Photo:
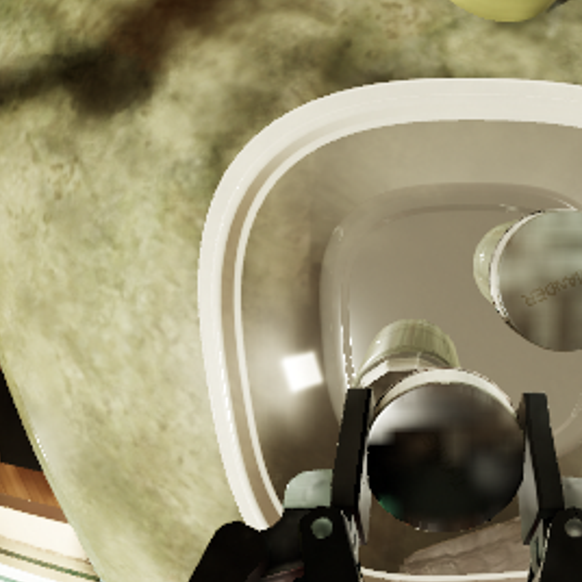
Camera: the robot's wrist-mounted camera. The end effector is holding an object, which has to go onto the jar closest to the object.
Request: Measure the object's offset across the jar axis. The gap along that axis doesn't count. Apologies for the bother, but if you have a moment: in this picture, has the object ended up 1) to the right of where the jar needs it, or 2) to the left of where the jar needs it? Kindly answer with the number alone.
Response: 1
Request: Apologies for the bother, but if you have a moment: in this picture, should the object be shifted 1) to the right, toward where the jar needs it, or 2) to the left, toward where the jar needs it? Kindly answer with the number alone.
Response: 2
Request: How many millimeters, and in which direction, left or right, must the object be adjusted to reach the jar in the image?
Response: 11.2 mm, left
